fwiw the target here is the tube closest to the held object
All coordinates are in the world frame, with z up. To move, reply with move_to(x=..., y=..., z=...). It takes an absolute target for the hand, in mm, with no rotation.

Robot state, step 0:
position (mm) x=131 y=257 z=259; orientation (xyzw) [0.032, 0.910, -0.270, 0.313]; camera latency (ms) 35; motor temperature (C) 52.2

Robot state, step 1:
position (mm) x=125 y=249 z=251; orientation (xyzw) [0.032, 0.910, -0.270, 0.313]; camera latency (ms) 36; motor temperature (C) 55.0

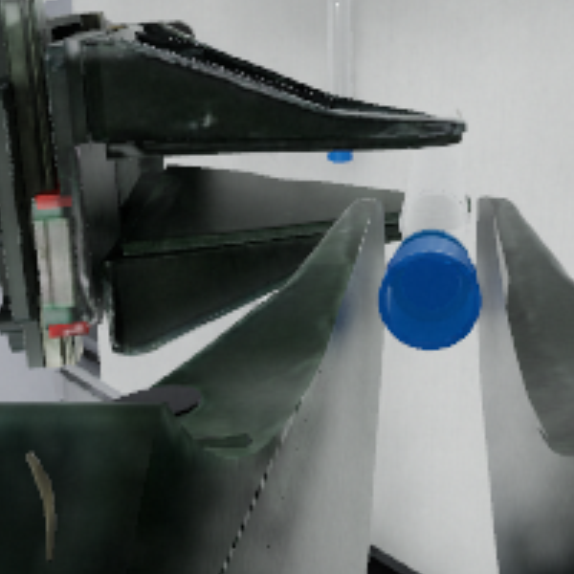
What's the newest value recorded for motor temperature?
55.0 C
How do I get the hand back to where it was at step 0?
move_to(x=131, y=257, z=259)
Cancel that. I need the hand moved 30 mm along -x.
move_to(x=95, y=249, z=251)
